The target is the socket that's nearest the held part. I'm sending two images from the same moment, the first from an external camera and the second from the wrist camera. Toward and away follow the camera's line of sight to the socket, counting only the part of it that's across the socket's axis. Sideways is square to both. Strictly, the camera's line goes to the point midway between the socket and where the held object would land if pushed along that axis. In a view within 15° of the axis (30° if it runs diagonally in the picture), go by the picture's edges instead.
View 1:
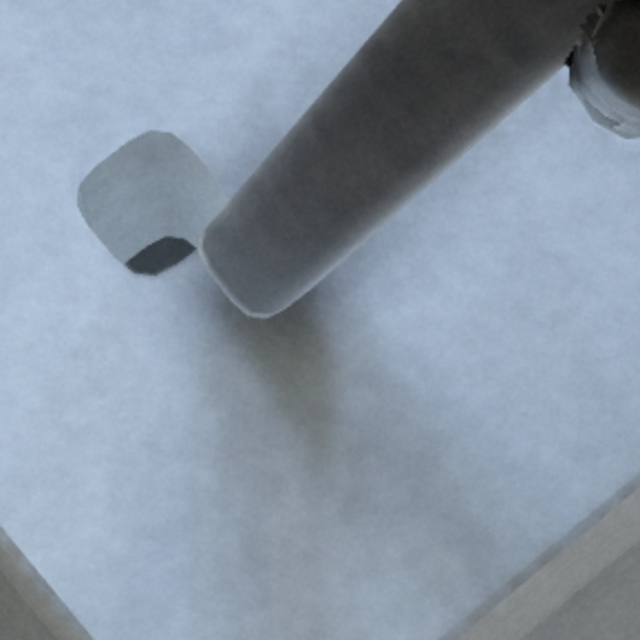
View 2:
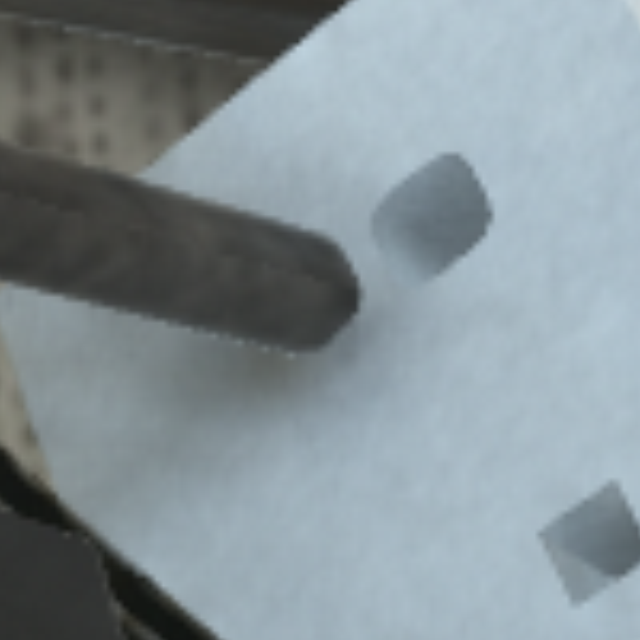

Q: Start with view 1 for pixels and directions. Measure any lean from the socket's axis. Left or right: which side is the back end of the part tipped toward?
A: Right
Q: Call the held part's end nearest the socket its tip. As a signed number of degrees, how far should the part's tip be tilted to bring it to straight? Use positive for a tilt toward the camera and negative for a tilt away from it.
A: +5°
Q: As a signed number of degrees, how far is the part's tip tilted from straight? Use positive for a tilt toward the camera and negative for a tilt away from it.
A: -5°
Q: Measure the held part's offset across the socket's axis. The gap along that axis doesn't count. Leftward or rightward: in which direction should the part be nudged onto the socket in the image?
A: Leftward
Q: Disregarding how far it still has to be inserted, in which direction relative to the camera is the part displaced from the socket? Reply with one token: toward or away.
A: toward
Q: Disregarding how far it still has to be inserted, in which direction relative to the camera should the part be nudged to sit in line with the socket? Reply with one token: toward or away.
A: away
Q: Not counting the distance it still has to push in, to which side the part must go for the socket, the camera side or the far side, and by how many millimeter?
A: To the far side, 5 mm.
